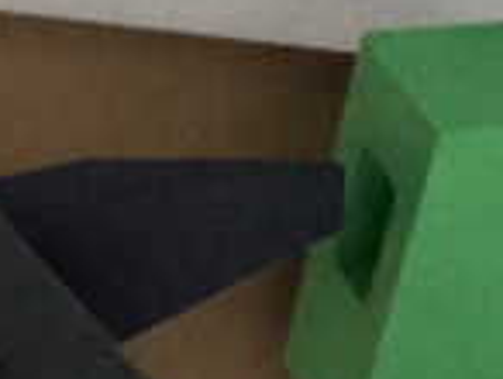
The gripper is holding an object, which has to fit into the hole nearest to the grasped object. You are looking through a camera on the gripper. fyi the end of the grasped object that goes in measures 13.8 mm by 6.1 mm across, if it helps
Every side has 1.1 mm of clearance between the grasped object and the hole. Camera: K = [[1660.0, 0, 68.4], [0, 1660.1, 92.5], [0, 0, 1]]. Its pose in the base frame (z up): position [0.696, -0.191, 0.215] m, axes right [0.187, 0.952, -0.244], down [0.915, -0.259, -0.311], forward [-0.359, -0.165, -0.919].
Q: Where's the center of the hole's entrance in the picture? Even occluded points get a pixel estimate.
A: (363, 225)
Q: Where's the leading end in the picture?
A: (342, 194)
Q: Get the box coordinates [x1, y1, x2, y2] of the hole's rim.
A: [332, 141, 397, 309]
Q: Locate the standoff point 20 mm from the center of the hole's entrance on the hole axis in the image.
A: (186, 245)
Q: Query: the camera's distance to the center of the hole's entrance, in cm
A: 17.8 cm
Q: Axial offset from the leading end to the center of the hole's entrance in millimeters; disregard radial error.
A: 2.7 mm
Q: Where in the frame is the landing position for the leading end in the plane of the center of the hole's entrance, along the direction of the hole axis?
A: (366, 191)
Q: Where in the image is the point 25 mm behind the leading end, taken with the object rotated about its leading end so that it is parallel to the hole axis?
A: (116, 217)
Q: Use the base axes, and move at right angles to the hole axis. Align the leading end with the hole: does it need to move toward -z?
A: Yes
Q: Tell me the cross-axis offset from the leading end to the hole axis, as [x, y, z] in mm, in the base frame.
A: [2.9, -1.2, -2.2]
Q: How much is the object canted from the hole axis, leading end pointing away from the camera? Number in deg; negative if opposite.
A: -4
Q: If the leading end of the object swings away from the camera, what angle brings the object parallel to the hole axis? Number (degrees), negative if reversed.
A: 4
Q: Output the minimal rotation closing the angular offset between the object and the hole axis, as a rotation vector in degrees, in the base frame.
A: [-5, -3, -5]
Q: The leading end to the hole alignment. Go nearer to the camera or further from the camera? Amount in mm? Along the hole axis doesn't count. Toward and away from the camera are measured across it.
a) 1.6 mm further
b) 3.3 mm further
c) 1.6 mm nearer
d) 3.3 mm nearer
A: a
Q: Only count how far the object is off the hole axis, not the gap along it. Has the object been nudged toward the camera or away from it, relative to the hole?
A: Toward it
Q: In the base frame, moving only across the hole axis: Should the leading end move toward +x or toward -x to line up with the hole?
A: +x
